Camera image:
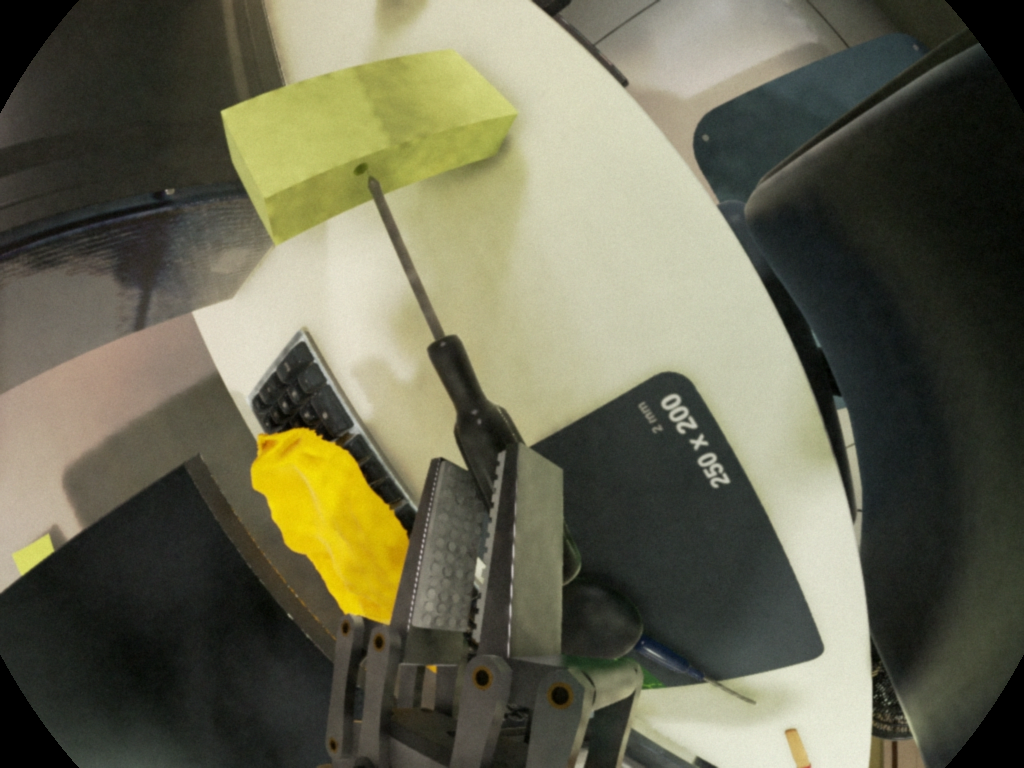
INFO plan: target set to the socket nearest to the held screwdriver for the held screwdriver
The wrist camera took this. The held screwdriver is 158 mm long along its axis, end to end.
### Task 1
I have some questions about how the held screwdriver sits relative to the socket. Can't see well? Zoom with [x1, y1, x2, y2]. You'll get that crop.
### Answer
[310, 140, 410, 240]
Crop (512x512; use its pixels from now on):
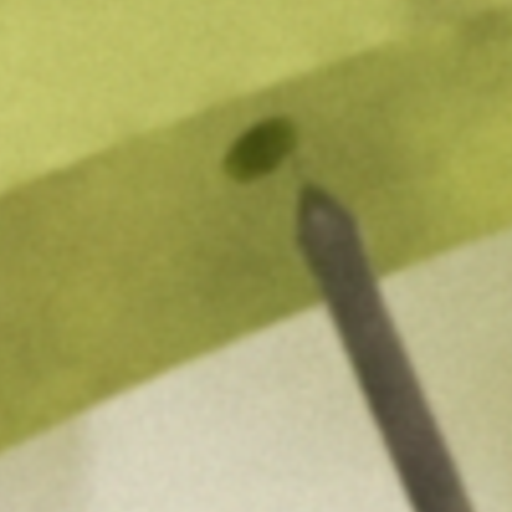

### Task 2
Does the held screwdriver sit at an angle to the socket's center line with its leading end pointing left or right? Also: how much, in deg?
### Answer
Right, 11.4°

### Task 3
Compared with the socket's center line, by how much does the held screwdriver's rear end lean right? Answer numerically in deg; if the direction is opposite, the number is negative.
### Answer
-11.4

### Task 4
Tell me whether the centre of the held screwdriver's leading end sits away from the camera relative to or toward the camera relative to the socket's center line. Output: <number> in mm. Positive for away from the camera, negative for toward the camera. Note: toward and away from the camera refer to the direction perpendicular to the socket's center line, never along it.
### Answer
0.1

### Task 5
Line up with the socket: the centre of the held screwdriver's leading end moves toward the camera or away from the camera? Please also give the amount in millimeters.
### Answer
Toward, 0.1 mm

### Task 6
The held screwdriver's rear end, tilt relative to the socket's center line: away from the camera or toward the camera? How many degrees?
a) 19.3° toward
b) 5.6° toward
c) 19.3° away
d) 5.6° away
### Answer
d

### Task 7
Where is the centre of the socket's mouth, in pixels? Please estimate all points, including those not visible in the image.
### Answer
(261, 149)

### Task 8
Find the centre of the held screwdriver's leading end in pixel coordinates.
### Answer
(292, 152)

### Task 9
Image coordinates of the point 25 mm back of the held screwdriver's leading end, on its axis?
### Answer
(424, 465)

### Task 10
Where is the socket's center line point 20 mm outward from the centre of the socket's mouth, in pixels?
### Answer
(408, 352)

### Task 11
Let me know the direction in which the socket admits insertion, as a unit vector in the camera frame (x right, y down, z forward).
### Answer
[-0.58, -0.81, -0.04]

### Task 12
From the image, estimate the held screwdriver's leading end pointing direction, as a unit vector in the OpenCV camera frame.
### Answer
[-0.41, -0.90, -0.14]

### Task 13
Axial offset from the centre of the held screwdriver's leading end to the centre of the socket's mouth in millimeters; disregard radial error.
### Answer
1.7 mm

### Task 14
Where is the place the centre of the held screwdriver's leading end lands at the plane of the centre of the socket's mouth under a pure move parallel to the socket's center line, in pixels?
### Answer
(281, 136)
